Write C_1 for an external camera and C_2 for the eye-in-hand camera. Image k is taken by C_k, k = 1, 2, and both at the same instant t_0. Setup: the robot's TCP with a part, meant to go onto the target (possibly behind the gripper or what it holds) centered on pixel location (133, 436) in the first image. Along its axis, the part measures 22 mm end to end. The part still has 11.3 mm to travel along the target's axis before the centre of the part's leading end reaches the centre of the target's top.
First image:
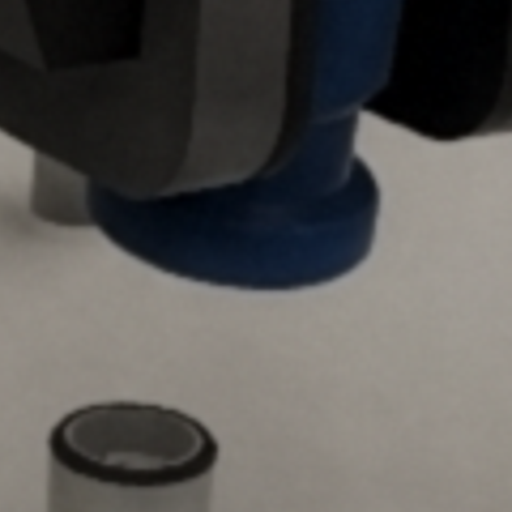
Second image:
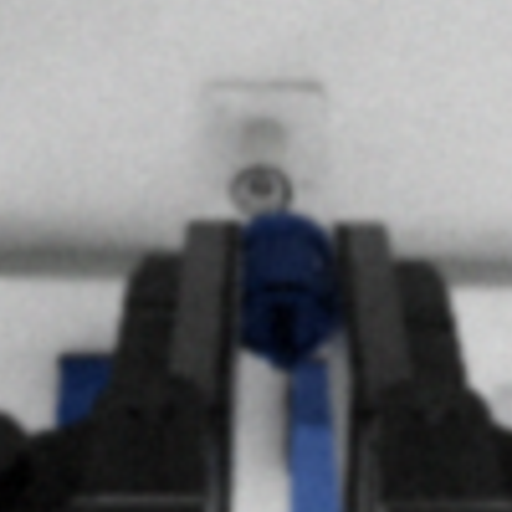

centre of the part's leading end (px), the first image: (227, 226)
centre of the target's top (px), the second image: (261, 194)
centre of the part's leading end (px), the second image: (281, 253)
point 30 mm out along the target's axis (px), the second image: (256, 314)
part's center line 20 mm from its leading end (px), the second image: (282, 350)
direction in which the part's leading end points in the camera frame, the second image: [0.00, -0.64, 0.77]
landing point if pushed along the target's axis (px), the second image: (282, 210)
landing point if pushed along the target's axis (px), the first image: (212, 444)
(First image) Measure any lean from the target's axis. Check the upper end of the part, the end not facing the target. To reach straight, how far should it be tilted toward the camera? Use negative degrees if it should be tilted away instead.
-4°
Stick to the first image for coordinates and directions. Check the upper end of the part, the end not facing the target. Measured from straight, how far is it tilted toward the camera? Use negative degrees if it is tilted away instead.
4°
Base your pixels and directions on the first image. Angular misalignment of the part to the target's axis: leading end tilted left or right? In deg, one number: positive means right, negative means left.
-4
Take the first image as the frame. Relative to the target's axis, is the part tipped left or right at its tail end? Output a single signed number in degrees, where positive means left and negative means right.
-4
